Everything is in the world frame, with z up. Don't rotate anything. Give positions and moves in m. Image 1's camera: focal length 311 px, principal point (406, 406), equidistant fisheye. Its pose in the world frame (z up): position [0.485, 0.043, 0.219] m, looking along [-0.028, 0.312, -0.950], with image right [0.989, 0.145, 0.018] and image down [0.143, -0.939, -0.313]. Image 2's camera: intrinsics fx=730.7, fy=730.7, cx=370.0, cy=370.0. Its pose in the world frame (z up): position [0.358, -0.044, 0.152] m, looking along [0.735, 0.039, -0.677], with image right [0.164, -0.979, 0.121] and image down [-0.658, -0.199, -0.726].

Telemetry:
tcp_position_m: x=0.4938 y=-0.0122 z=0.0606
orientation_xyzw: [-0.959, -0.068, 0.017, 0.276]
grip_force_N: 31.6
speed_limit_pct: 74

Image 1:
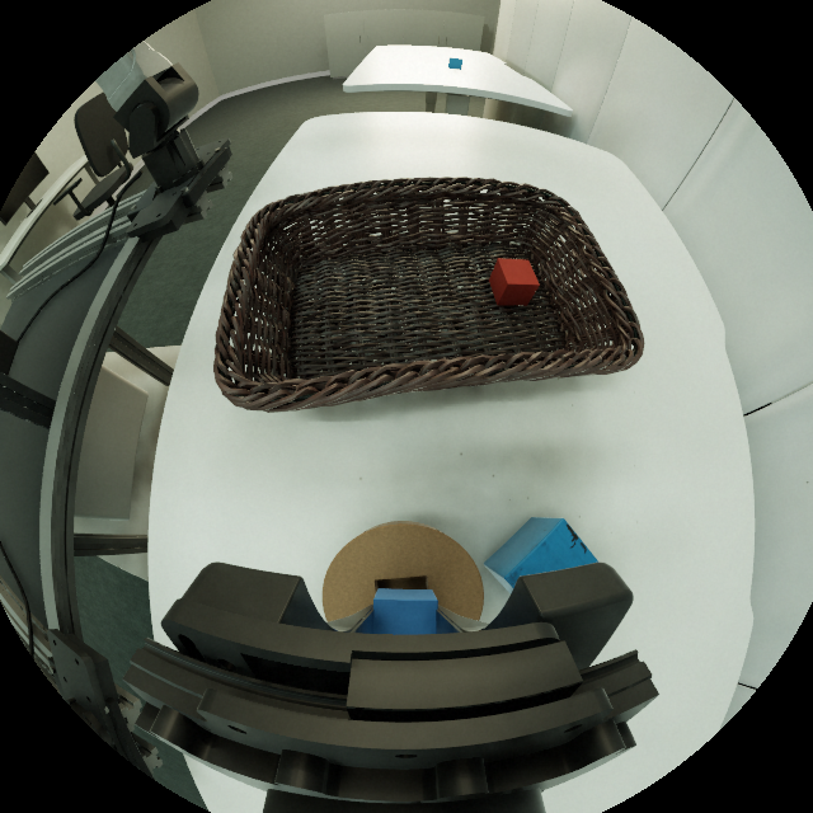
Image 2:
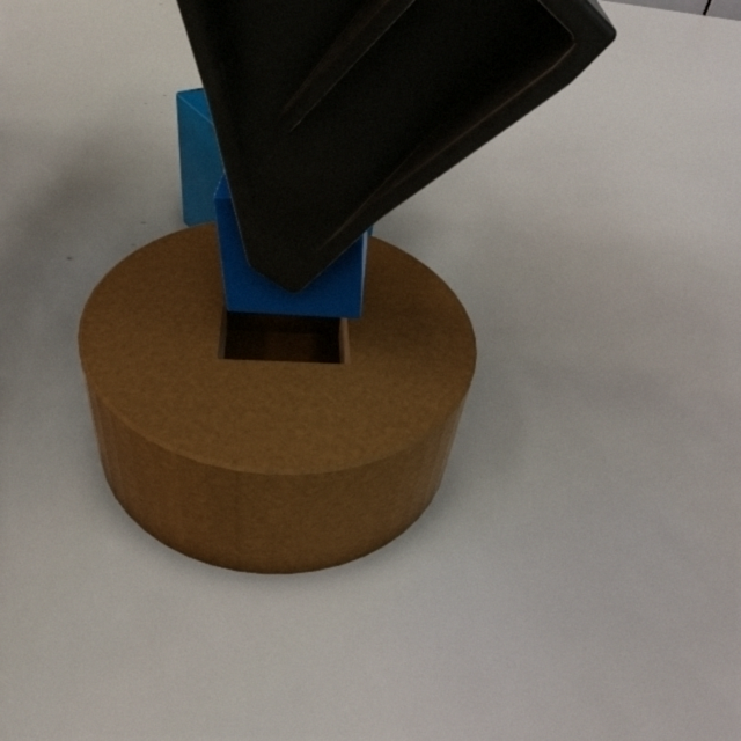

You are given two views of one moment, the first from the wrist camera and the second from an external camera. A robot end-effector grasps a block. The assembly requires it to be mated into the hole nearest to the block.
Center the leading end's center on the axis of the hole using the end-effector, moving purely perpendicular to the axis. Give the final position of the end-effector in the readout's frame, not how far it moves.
x=0.4927 y=-0.0092 z=0.0606
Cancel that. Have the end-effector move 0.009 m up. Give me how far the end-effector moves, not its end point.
x=0.0000 y=0.0000 z=0.0090
